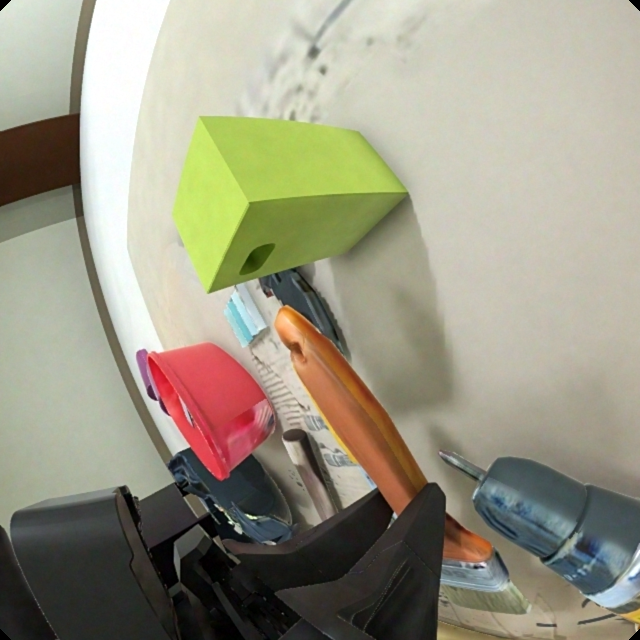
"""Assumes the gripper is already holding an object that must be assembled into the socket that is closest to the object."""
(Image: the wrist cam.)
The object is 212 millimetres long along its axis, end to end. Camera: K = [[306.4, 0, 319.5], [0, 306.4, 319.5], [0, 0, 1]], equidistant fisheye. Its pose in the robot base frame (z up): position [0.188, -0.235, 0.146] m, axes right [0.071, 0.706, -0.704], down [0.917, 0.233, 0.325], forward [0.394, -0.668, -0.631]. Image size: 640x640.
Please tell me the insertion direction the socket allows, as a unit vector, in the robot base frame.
[-0.78, -0.63, 0.00]
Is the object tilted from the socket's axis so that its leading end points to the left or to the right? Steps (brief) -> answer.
Leading end at (281, 308)
50 mm back along its center line: (352, 415)
If it were straight, that would be at (346, 420)
The difference has a component of 8.0 px to the right
At about 2.6 px/mm, that's 8.0 / 2.6 = 3.1 mm
Its back end leans asin(3.1 / 50) = 4° that way, so its leading end points to the left
Answer: Left
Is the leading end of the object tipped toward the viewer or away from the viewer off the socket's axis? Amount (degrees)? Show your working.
Leading end at (281, 308)
50 mm back along its center line: (352, 415)
If it were straight, that would be at (346, 420)
The difference has a component of 1.3 px away from the viewer
At about 0.53 px/mm, that's 1.3 / 0.53 = 2.5 mm
Its back end leans asin(2.5 / 50) = 3° that way, so its leading end points toward the viewer
Answer: Toward, 3°
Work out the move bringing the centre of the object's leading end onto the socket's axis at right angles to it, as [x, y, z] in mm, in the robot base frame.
[2.9, -3.6, -4.1]
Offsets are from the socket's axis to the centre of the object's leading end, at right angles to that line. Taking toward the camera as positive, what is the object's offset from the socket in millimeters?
6.1 mm
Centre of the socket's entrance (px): (256, 260)
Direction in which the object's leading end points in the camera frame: [-0.55, -0.83, 0.06]
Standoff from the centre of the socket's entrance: 25.2 mm
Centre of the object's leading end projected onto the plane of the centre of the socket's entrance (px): (252, 256)
